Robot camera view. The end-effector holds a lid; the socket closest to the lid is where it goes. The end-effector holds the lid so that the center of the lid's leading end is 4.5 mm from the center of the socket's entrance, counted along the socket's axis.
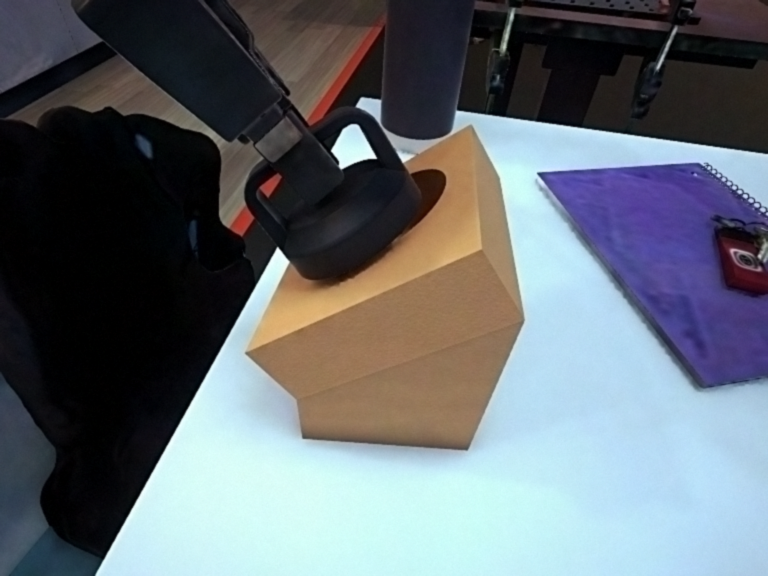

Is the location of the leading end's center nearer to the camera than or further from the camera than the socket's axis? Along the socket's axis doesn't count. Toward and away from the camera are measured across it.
Nearer
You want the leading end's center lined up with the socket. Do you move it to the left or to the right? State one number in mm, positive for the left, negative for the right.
-16
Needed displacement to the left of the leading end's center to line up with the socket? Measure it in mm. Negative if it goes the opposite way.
-16
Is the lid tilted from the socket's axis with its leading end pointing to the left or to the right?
Left
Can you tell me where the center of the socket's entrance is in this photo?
(383, 214)
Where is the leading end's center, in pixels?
(357, 229)
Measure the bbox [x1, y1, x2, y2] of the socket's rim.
[326, 169, 446, 263]
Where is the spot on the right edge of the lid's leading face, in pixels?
(417, 188)
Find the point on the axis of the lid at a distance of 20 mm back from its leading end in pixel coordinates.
(336, 199)
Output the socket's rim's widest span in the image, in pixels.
143 px
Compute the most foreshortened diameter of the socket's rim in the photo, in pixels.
51 px
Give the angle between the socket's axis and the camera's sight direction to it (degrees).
69°
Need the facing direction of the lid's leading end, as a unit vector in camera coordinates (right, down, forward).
[0.51, 0.70, 0.49]
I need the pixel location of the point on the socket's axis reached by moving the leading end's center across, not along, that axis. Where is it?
(379, 207)
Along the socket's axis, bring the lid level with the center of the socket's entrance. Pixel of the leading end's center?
(362, 236)
